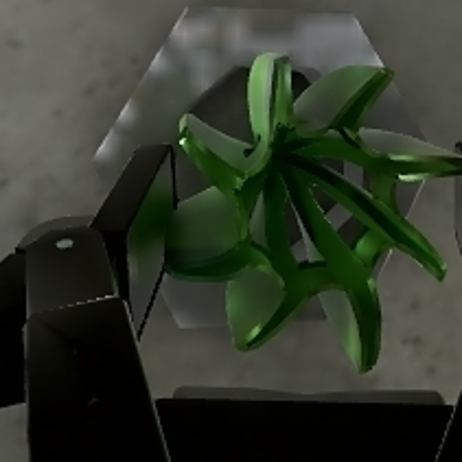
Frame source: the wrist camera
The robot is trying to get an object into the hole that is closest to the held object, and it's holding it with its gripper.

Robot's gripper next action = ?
Swing the object's tail end 9.0° up in the image, pivoting on its leading end. Shift the object 1 mm down in the image. Then slide it straight in.
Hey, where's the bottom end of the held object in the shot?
(275, 155)
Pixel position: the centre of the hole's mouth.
(271, 159)
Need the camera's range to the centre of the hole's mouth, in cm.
18.5 cm
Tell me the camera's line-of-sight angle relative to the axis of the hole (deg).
11.5°
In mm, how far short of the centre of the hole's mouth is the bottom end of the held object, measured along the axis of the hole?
Unclear when looking along the axis: probably 0 to 19 mm. A look from the side would help.
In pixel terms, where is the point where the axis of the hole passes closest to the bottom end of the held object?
(274, 160)
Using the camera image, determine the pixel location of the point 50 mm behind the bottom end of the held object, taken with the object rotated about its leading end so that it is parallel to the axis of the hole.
(327, 170)
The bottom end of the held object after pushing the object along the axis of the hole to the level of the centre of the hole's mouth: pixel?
(272, 155)
